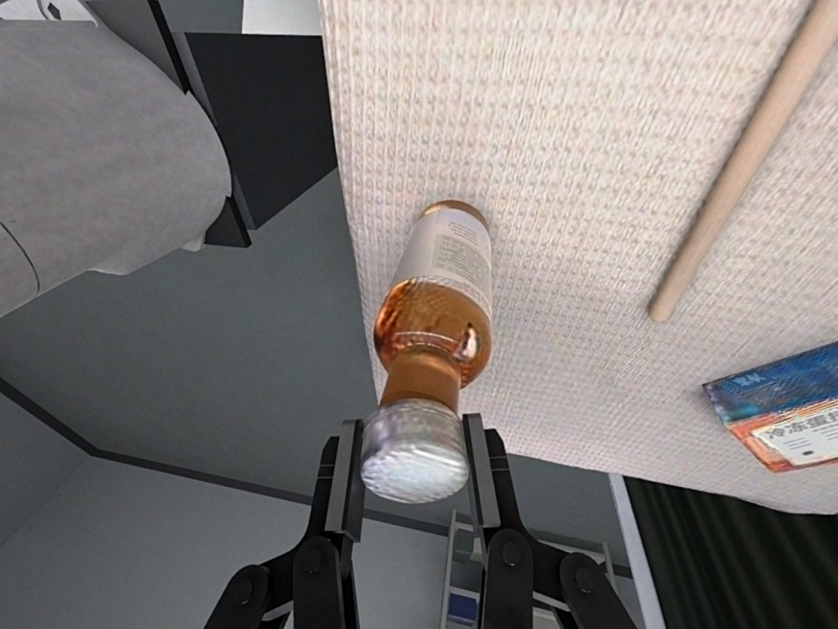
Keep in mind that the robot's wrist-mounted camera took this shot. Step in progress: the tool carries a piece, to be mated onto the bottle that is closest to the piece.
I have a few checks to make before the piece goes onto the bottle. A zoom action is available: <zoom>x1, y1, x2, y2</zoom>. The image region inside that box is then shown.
<zoom>330, 380, 500, 550</zoom>
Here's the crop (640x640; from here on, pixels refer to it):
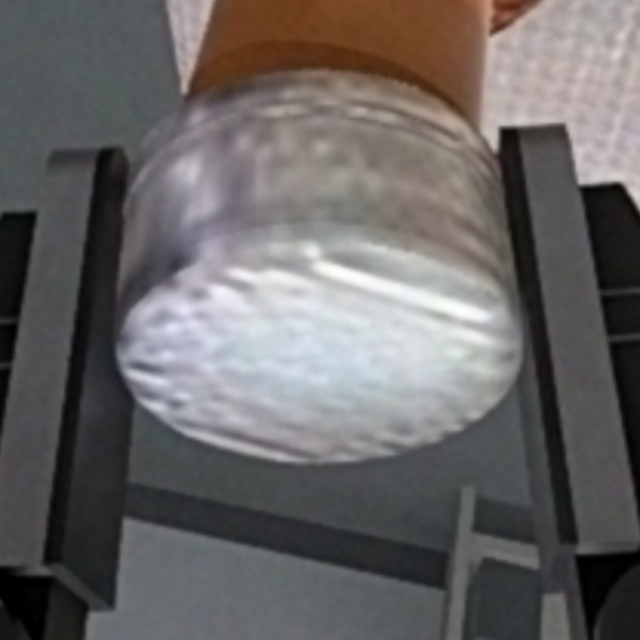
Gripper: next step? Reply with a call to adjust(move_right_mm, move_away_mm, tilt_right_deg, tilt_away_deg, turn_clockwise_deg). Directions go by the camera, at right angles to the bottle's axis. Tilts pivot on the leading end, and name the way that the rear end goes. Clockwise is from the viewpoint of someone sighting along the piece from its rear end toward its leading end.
adjust(0.0, 0.0, -10, 8, 0)
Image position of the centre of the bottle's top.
(329, 133)
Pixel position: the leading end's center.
(316, 195)
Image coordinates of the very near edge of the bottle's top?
(349, 46)
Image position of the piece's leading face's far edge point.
(296, 302)
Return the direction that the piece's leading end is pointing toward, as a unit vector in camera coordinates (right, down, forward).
[0.00, -0.56, 0.83]
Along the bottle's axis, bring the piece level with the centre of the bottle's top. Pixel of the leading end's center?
(329, 133)
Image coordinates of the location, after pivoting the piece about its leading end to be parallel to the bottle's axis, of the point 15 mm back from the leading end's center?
(285, 333)
